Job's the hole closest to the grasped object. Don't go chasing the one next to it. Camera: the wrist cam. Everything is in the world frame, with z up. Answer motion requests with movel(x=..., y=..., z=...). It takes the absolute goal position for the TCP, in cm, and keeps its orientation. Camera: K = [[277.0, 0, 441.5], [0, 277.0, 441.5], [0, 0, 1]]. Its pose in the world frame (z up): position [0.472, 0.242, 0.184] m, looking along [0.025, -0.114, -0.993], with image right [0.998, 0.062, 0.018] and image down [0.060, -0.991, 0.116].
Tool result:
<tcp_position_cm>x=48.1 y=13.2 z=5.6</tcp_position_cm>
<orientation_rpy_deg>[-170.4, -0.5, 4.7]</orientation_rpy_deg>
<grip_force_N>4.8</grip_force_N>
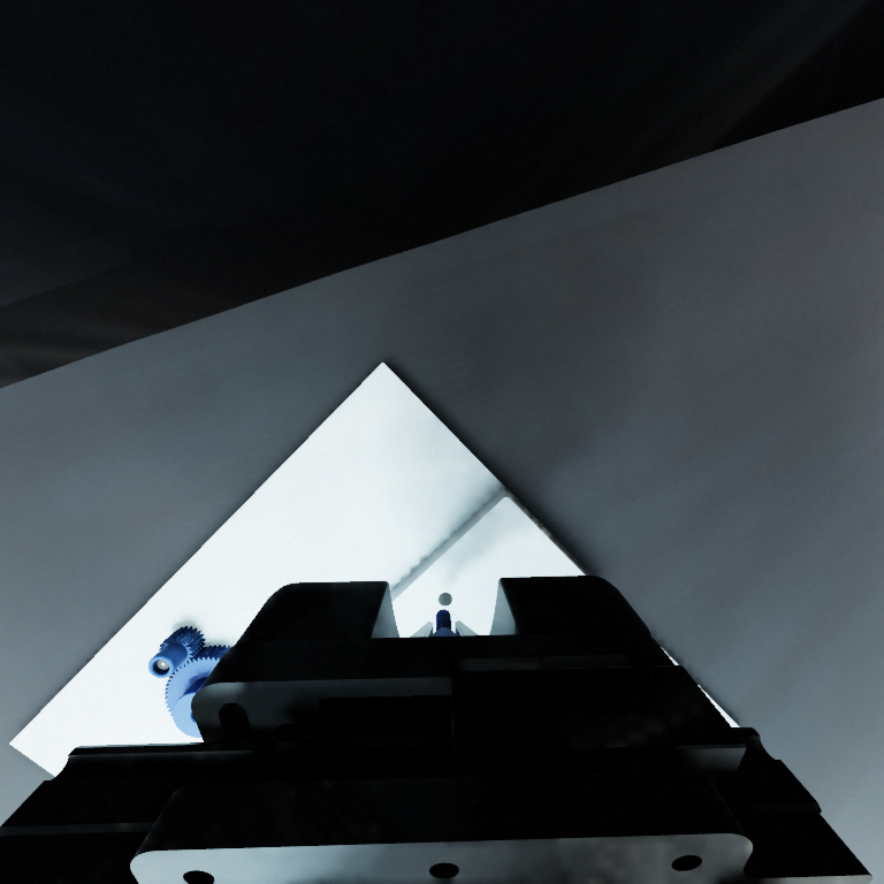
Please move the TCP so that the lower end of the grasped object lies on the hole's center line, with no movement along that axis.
movel(x=48.3, y=12.9, z=5.6)
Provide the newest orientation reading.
[-170.4, -0.5, 4.7]
